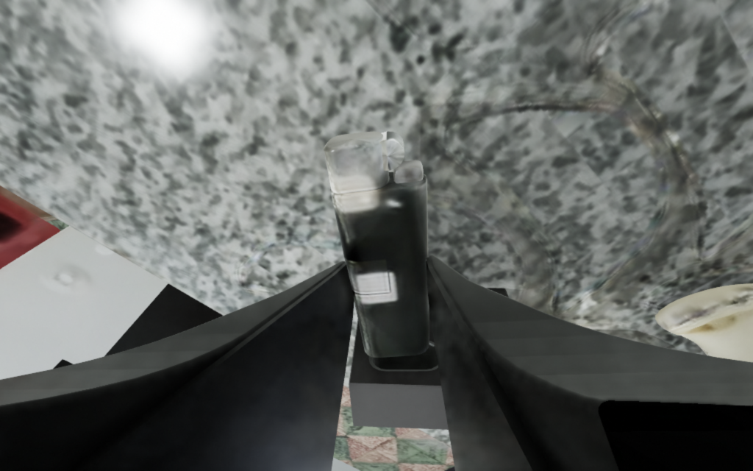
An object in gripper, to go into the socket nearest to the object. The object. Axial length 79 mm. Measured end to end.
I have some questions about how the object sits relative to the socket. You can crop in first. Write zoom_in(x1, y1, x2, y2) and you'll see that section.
zoom_in(300, 110, 610, 420)
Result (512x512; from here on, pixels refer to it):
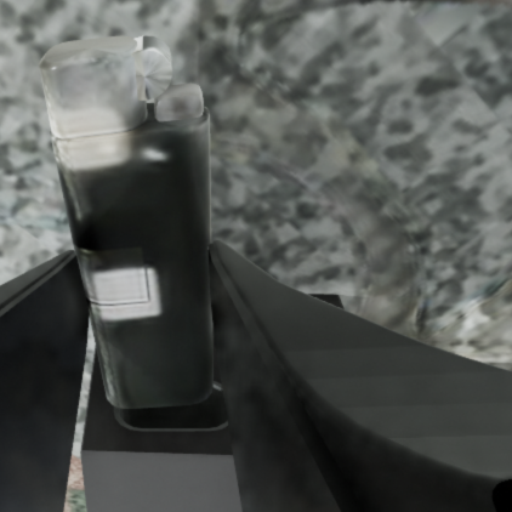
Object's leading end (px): [159, 387]
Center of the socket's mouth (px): [175, 403]
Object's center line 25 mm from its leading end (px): [149, 308]
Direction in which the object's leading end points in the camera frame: [0.11, 0.81, 0.57]
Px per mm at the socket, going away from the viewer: 3.7
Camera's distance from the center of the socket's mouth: 13.5 cm
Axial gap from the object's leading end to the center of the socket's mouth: 2.8 mm
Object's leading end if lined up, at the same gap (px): [175, 395]
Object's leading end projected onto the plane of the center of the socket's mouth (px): [159, 395]
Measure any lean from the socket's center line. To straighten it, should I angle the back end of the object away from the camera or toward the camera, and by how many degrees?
Away from the camera, 4 degrees
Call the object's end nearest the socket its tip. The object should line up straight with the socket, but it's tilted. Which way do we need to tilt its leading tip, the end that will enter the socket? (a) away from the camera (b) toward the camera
b
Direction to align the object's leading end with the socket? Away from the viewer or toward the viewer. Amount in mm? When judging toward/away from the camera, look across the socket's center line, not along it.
2.0 mm toward
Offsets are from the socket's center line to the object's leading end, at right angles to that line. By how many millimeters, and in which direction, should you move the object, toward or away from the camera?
2.0 mm toward the camera
